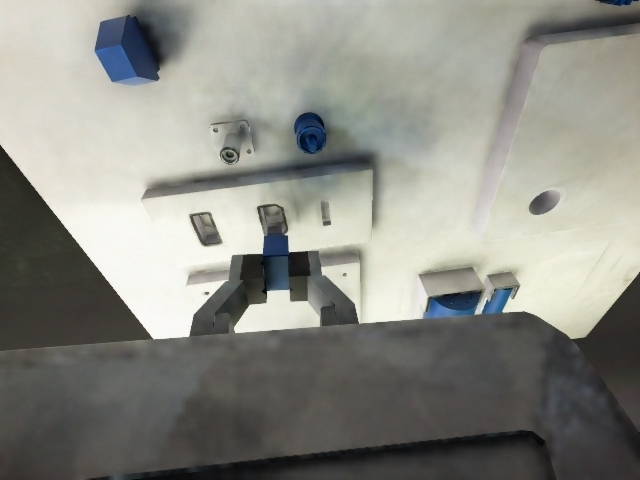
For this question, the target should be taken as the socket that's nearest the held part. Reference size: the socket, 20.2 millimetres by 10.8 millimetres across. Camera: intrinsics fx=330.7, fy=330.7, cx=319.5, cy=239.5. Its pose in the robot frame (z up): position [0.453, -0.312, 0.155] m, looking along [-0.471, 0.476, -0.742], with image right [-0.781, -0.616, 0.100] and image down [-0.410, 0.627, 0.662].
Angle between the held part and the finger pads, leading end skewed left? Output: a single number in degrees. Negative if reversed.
0
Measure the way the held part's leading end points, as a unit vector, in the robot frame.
[-0.09, 0.12, -0.99]
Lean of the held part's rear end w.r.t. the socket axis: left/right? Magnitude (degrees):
0°
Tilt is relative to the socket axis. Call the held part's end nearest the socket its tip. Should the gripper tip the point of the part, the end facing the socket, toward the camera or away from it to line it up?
Toward the camera
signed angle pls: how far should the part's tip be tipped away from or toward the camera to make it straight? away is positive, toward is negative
-9°
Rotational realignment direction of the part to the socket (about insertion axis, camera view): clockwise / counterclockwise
counterclockwise
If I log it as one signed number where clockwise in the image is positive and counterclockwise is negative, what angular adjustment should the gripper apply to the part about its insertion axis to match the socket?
-7°
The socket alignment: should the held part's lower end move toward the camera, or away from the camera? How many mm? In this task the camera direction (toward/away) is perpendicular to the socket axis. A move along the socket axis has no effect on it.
5.2 mm toward
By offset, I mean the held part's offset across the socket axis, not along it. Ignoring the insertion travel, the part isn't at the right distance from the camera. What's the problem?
It's too far from the camera.
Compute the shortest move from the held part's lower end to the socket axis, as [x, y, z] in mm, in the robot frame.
[4.5, -3.3, 0.0]
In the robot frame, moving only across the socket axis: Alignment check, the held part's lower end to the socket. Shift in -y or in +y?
-y
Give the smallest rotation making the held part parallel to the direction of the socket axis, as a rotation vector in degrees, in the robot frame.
[-7, -5, 0]
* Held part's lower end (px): (277, 246)
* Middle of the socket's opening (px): (273, 221)
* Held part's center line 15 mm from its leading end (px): (277, 263)
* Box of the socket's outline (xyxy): [260, 206, 285, 236]
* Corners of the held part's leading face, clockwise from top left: (268, 233), (284, 232), (285, 258), (270, 258)
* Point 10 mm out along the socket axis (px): (273, 233)
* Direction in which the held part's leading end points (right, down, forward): [-0.11, -0.54, 0.83]
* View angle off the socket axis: 38°
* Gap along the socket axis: 14.1 mm
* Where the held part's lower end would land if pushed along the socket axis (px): (277, 229)
